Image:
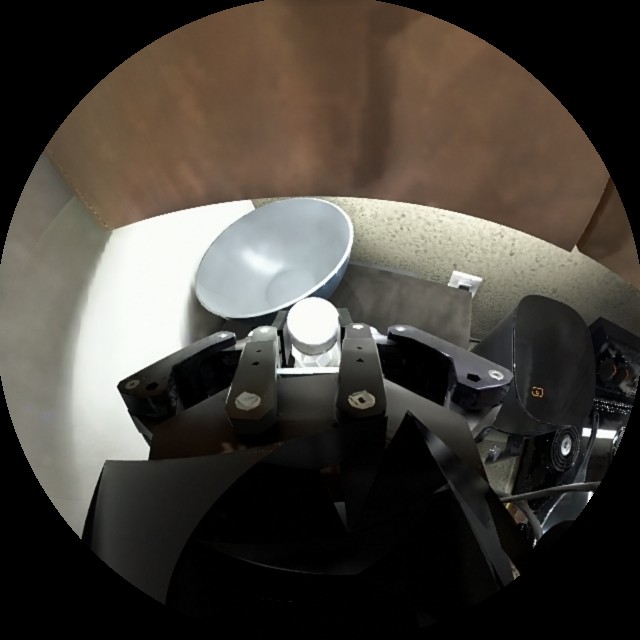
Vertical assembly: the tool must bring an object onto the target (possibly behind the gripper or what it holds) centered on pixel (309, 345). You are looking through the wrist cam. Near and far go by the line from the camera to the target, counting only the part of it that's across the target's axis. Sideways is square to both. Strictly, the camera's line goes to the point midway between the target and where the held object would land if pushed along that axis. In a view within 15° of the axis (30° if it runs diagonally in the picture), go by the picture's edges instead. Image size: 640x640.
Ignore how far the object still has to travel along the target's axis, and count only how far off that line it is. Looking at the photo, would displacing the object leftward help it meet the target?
Yes
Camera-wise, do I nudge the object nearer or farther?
nearer
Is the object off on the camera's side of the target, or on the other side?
the other side
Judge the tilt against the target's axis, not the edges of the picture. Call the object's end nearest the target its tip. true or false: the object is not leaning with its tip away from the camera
false
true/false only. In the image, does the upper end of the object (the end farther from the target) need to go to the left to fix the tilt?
true
